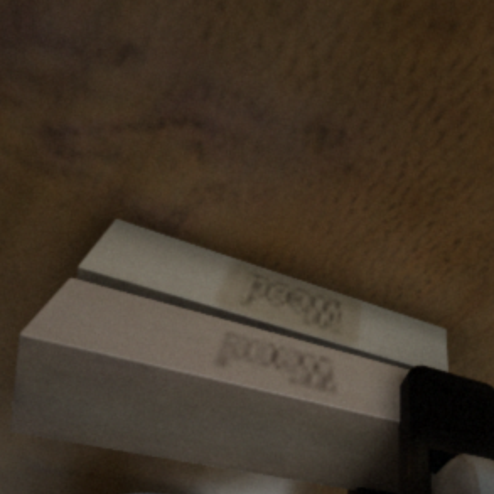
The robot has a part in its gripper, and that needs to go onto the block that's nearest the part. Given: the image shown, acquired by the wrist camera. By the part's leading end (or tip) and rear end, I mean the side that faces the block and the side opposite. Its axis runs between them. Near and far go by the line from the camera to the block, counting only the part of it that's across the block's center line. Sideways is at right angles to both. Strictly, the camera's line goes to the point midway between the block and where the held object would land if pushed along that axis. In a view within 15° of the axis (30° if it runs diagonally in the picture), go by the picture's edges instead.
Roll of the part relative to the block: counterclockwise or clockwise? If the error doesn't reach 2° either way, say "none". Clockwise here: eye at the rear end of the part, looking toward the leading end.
none
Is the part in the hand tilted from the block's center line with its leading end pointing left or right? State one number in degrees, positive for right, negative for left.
-1
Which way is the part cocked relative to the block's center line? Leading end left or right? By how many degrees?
Left, 1°
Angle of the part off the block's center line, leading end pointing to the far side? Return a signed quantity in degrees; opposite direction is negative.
+8
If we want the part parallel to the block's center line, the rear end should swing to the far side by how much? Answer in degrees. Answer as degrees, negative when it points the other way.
+8
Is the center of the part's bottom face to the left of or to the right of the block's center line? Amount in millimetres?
Right, 0.4 mm
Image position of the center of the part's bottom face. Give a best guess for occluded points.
(269, 375)
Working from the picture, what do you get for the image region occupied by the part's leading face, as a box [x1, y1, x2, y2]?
[56, 275, 452, 444]
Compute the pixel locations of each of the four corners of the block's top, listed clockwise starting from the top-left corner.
(74, 264), (451, 375), (404, 428), (66, 347)
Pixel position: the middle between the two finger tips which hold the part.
(420, 423)
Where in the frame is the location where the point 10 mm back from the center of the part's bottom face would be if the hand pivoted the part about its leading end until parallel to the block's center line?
(257, 418)
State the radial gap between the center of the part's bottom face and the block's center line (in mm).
0.4 mm
